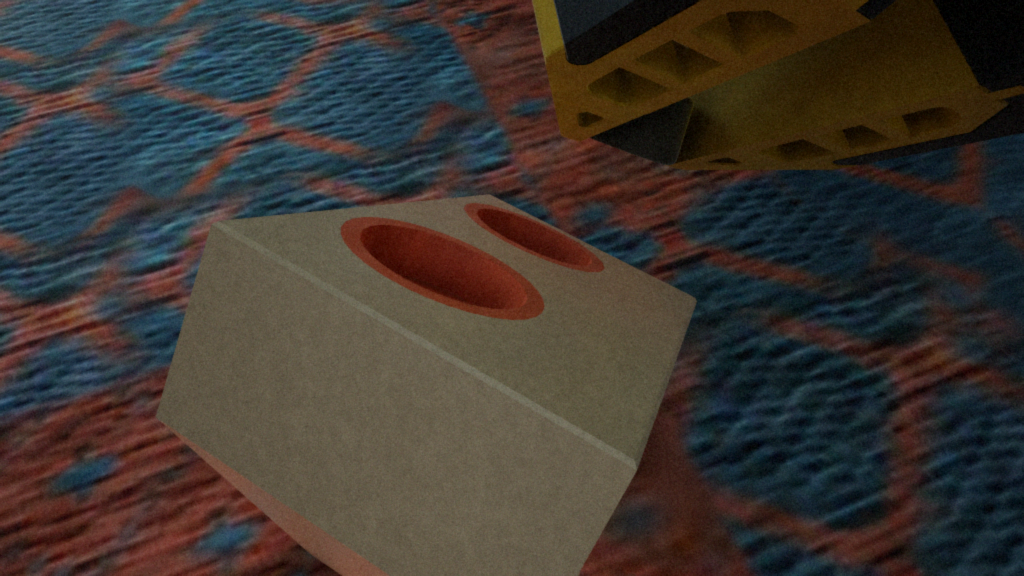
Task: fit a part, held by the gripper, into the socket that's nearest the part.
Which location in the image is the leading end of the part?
(616, 145)

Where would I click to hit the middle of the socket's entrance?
(534, 236)

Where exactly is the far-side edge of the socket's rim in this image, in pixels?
(541, 225)

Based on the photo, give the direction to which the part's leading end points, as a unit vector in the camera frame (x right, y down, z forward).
[-0.33, 0.90, 0.29]

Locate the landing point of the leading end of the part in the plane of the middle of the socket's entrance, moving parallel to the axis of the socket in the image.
(569, 246)

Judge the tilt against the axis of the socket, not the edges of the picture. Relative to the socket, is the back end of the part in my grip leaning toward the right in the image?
No

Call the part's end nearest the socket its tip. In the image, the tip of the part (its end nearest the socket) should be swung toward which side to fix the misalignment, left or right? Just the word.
left

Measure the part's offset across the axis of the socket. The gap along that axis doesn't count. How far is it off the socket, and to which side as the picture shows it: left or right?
7.7 mm to the right

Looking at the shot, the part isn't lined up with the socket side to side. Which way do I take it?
Left

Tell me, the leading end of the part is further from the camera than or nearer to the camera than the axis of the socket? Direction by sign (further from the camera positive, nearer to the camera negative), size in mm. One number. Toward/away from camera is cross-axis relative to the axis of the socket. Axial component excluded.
+5.2

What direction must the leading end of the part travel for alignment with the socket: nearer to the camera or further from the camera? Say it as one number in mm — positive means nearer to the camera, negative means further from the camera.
+5.2
